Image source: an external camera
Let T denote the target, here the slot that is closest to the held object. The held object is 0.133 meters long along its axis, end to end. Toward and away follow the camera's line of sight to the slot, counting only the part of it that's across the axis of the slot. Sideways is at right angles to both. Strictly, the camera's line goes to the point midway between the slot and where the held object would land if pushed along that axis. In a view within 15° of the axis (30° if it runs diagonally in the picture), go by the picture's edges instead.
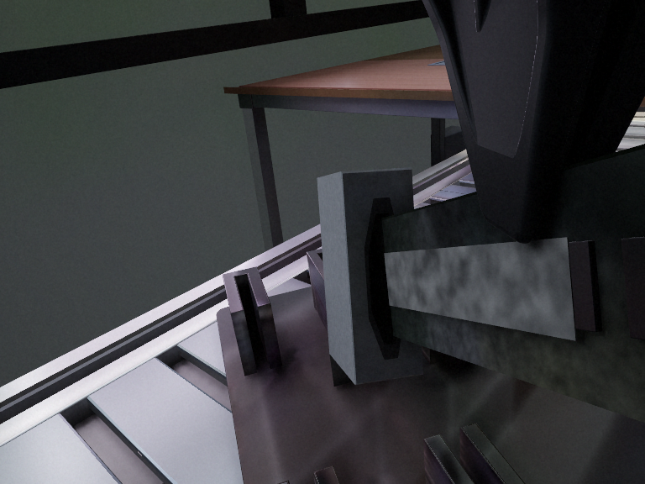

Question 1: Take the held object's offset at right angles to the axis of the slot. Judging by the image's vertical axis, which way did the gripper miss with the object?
Up
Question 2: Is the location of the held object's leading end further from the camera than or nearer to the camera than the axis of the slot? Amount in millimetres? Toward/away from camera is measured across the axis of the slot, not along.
nearer, 1.0 mm
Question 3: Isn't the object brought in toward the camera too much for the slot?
Yes
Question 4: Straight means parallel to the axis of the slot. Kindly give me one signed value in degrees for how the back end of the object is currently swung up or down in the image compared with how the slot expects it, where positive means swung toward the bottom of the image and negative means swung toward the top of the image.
-7°
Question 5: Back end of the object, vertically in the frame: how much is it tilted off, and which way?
7°, up
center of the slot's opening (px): (385, 279)
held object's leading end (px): (389, 276)
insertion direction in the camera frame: [-0.22, -0.07, 0.97]
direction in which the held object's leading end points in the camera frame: [-0.24, 0.05, 0.97]
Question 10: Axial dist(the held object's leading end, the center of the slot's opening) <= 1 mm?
no
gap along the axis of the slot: 4.8 mm
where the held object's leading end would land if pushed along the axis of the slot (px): (383, 274)
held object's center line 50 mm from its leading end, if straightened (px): (492, 316)
